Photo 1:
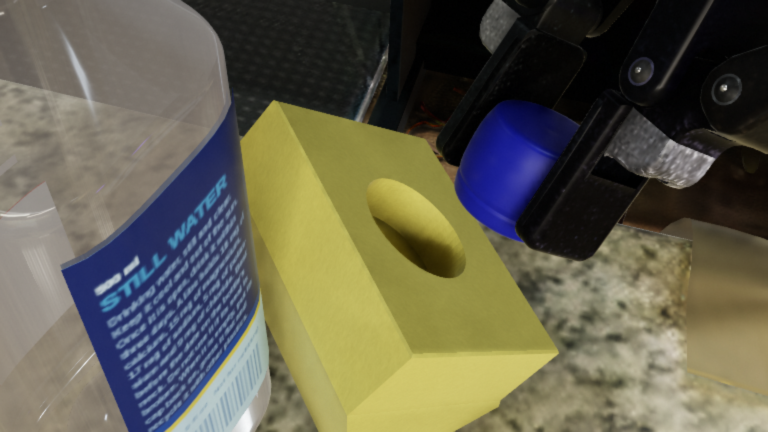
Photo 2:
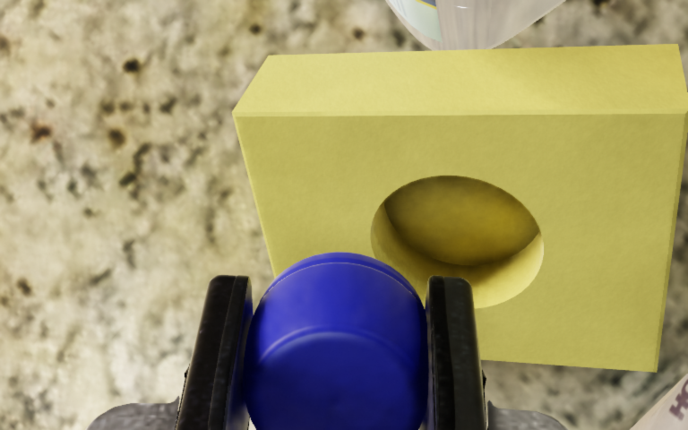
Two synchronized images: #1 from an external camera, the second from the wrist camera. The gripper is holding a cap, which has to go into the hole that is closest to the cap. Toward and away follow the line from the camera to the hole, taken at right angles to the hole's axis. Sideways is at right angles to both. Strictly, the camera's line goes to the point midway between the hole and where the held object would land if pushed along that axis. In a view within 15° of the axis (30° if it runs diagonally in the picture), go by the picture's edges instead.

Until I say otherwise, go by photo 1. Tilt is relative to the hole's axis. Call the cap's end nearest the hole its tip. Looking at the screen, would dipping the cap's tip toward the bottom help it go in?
No
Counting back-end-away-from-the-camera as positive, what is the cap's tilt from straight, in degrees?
-5 degrees
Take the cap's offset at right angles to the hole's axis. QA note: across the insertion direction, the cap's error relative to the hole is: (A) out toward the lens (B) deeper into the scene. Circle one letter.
A
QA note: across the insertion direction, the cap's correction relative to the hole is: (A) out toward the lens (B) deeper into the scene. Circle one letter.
B
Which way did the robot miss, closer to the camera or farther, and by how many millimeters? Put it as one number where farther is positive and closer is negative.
-11.1 mm
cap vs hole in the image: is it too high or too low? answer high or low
low
